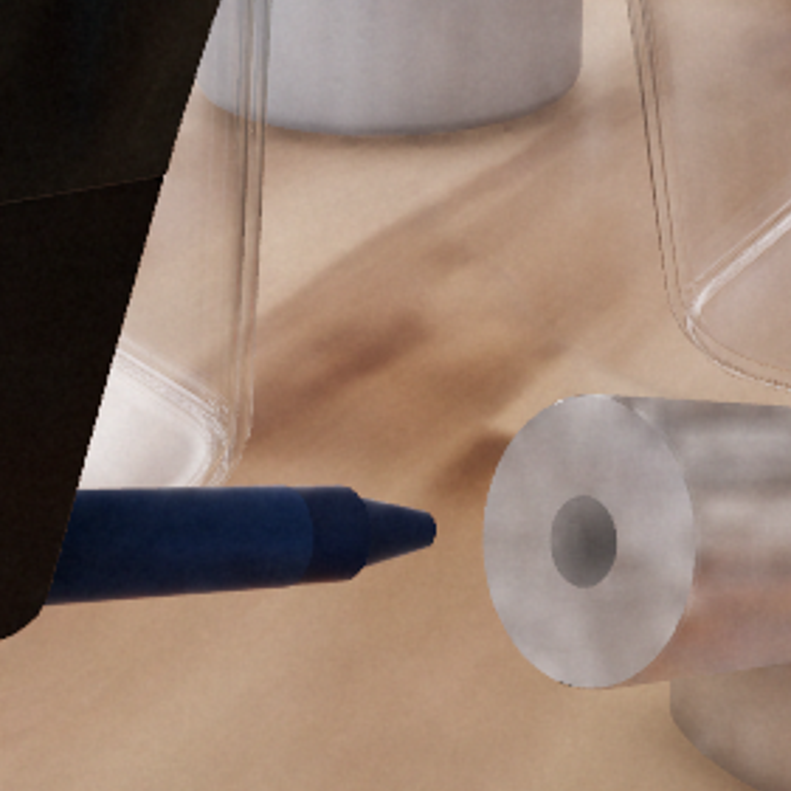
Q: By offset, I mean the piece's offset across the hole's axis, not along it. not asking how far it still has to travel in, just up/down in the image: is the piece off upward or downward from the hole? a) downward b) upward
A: b
